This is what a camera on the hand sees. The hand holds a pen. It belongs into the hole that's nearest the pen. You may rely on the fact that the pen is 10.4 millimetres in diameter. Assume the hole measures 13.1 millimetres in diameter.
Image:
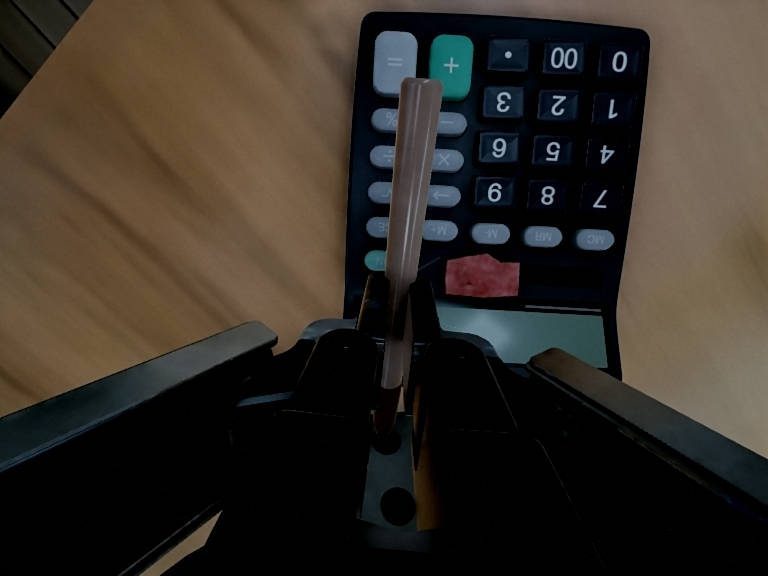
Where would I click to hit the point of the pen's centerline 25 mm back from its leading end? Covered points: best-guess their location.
[386, 396]

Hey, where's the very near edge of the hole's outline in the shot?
[384, 454]

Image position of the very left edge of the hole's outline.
[371, 437]

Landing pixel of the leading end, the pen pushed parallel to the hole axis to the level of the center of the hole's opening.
[381, 439]

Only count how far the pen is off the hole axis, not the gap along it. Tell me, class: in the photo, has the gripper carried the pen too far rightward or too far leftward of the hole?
It has carried it too far leftward.

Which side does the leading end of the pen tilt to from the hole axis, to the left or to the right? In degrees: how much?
0°

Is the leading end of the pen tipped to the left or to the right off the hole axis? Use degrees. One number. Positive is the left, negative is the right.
0
